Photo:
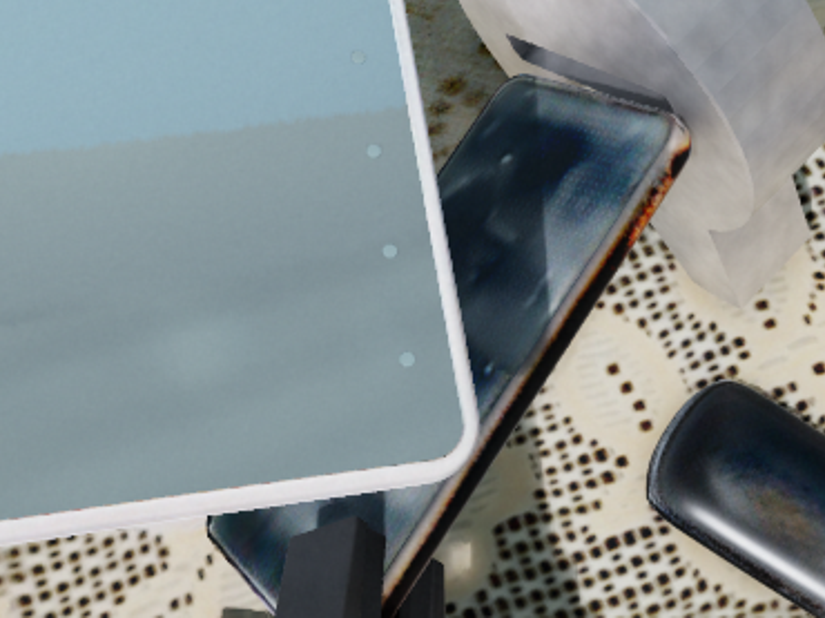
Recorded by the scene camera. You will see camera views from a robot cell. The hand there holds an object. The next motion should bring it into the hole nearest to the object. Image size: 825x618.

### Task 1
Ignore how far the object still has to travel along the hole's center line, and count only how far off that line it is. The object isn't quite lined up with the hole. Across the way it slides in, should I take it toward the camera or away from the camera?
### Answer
away

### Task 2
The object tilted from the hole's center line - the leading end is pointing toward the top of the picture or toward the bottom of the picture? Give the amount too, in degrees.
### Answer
12.0° up

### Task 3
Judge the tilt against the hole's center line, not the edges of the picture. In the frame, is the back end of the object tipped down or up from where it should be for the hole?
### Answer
down
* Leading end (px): (601, 97)
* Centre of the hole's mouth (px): (585, 75)
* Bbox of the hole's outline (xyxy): [508, 35, 676, 120]
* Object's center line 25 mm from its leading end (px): (554, 167)
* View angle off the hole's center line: 71.2°
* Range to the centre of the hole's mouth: 36.1 cm
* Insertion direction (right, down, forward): [0.71, -0.67, 0.20]
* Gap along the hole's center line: 3.6 mm
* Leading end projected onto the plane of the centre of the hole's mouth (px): (609, 89)
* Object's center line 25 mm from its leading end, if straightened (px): (541, 154)
